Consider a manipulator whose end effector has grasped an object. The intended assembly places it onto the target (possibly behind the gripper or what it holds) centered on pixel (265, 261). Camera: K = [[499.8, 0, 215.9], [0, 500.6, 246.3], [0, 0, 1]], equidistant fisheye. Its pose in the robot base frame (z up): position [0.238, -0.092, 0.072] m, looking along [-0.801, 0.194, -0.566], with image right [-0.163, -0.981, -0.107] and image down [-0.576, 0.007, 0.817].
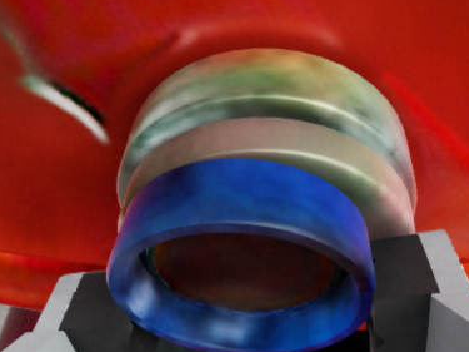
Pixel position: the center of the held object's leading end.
(245, 241)

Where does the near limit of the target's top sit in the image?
(276, 152)

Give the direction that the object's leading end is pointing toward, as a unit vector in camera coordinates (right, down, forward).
[0.10, -0.81, 0.57]

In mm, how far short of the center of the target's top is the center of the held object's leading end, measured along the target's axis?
1.5 mm

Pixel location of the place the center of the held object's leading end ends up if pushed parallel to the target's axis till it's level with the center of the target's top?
(246, 233)

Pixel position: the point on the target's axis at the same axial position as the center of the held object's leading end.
(264, 268)

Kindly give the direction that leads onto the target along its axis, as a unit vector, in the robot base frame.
[0.00, 0.00, -1.00]

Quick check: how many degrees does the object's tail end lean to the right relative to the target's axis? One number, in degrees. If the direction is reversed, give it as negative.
0

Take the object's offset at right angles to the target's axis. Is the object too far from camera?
No

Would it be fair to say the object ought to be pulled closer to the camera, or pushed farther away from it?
pushed

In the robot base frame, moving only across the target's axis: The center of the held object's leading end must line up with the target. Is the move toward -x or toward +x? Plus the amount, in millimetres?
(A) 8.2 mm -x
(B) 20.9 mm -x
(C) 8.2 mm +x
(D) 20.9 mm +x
A

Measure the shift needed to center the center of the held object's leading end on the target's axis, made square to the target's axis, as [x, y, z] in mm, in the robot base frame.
[-8.2, -2.5, 0.0]
